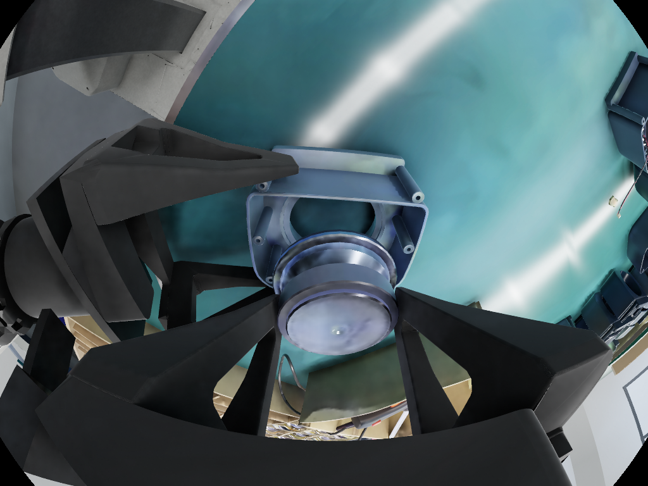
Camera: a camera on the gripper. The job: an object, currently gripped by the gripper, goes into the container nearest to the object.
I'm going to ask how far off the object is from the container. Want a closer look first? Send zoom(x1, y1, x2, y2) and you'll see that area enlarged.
zoom(200, 100, 540, 440)
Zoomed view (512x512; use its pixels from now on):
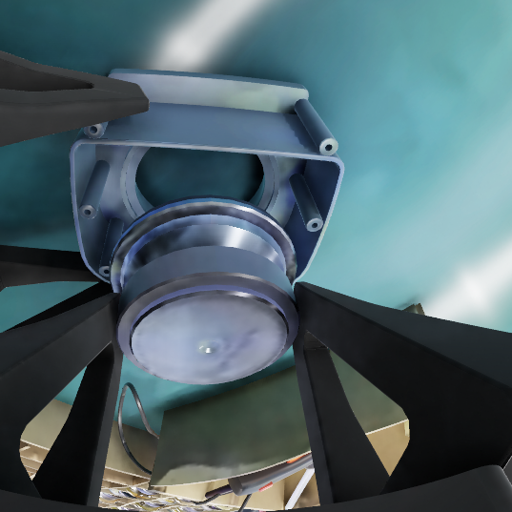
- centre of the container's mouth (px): [202, 231]
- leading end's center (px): [203, 271]
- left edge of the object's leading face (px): [113, 277]
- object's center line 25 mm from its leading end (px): [209, 343]
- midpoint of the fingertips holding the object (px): [207, 310]
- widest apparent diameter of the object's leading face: 181 px
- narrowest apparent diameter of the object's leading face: 132 px
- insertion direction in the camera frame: [0.00, -0.62, 0.79]
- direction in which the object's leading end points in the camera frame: [-0.03, -0.58, 0.81]
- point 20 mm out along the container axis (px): [204, 279]
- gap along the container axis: 14.4 mm
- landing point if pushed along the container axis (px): [201, 238]
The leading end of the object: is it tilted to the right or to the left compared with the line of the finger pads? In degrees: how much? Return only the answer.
left, 3 degrees
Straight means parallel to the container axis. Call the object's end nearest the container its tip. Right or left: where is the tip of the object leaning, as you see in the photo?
left
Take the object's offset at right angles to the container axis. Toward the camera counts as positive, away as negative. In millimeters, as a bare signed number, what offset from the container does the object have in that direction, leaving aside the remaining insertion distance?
-2.9
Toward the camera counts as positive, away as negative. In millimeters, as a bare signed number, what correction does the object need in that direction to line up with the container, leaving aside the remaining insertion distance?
2.9
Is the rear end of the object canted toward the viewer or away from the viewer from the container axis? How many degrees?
toward, 2 degrees
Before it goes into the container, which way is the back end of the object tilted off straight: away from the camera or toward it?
The back end is tilted 2° toward the camera.
